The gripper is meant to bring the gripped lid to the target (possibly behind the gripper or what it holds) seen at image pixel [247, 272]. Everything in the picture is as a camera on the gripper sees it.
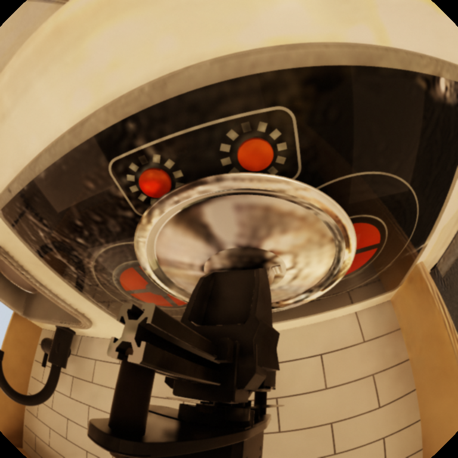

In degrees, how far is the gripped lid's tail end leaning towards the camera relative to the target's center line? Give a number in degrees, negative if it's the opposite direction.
-0.8

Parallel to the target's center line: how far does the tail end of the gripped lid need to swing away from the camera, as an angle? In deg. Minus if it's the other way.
-0.8

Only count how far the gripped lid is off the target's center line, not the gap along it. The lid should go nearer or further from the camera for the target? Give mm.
Further, 18 mm.

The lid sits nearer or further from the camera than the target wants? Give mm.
Nearer, 18 mm.

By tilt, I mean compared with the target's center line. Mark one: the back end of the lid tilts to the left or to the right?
left

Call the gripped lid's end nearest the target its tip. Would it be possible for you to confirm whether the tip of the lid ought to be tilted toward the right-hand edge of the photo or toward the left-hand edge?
It ought to be tilted toward the left-hand edge.
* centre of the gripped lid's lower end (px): [245, 267]
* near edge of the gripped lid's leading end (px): [236, 187]
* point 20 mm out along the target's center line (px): [250, 305]
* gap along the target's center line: 0.9 cm
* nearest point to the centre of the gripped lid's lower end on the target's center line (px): [248, 286]
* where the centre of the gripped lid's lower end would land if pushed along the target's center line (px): [243, 251]
